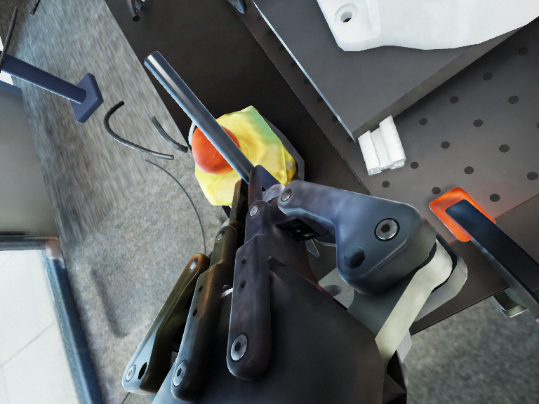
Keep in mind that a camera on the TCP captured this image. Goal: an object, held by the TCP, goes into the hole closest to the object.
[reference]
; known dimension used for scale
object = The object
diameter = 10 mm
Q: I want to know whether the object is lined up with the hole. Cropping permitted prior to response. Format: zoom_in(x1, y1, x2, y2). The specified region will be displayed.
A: zoom_in(260, 220, 360, 320)
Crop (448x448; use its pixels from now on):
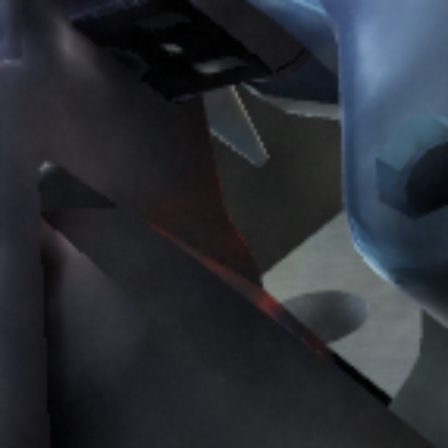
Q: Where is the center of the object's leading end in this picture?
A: (263, 161)
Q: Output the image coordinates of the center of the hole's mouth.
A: (311, 318)
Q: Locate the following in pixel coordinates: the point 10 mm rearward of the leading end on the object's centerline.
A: (217, 107)
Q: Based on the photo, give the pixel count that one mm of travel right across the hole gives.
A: 7.6
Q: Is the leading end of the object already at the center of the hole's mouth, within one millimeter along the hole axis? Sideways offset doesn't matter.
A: No
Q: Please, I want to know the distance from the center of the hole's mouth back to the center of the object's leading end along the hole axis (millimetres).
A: 20.4 mm
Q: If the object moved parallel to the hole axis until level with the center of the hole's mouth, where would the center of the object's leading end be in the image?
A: (300, 301)
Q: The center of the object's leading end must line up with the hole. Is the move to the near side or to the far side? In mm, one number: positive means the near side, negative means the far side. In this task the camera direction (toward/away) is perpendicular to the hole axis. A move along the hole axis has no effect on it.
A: 5.6
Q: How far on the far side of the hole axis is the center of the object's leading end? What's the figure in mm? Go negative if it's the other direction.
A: 5.6
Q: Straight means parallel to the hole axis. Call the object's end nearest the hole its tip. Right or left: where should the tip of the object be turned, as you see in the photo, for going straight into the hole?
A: left
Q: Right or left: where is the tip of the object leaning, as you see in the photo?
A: right
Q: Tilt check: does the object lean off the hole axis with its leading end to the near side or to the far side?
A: Far side
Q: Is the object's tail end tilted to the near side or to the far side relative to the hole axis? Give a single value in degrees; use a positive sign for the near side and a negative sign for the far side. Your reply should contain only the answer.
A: 7.4
